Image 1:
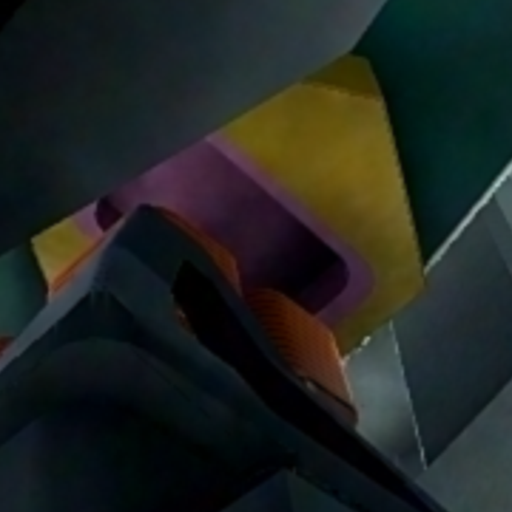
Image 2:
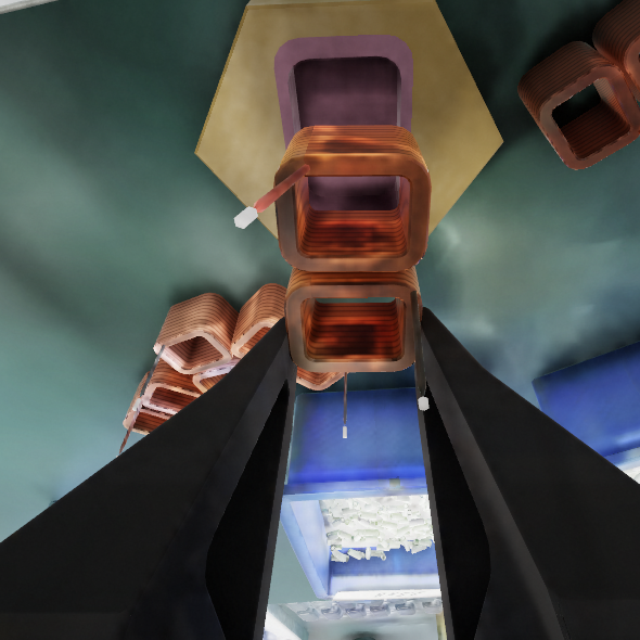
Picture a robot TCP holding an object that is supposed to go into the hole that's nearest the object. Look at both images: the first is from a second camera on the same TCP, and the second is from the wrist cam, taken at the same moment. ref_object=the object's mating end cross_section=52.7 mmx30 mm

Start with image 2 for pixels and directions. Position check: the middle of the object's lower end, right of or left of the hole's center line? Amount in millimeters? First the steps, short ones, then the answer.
Leading end at [354, 228], hole at [348, 148]
Gap along the axis ≈ 32.7 mm
Pushed straight in, it lands at [354, 162]
Its miss has a component of 6.7 px right
Scale that way ≈ 3.3 px/mm
Offset = 6.7 / 3.3 = 2.0 mm
So: right, 2.0 mm
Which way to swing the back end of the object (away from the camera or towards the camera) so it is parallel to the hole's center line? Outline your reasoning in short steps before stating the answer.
If it were straight, the object would be seen about 38° from end-on
It's seen about 27° from end-on
Its back end leans 38 - 27 = 11° towards the camera, so its leading end points away from the camera
So: away
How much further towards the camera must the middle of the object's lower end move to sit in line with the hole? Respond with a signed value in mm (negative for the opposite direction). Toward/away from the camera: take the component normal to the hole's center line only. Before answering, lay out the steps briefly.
Image 2: leading end at [354, 228], hole at [348, 148]
Image 1: leading end at [195, 319], hole at [223, 246]
Let g be the gap along the axis, d the offset away from image 2's camera, and s the offset to the right in image 2
s ≈ 2.0 mm
In image 2 it looks 19.9 mm out along the axis: 0.47 g + 0.88 d - 0.01 s = 19.9
In image 1 it looks 13.8 mm out along the axis: 0.48 g - 0.64 d + 0.6 s = 13.8
Solving: g = 33.0 mm, d = 5.0 mm
So: +5.0
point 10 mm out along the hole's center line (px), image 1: [223, 269]
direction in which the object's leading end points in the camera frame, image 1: [-0.05, -0.44, 0.90]
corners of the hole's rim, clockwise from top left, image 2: [284, 59], [401, 55], [398, 218], [306, 221]
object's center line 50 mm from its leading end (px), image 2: [350, 377]
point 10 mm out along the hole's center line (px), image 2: [347, 165]
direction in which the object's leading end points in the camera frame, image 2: [0.00, -0.45, 0.90]
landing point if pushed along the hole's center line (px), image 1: [201, 236]
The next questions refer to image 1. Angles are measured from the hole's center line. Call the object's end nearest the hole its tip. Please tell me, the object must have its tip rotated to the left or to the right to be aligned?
To the right.
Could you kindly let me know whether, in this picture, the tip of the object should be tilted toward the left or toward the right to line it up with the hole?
The tip should be tilted toward the right.
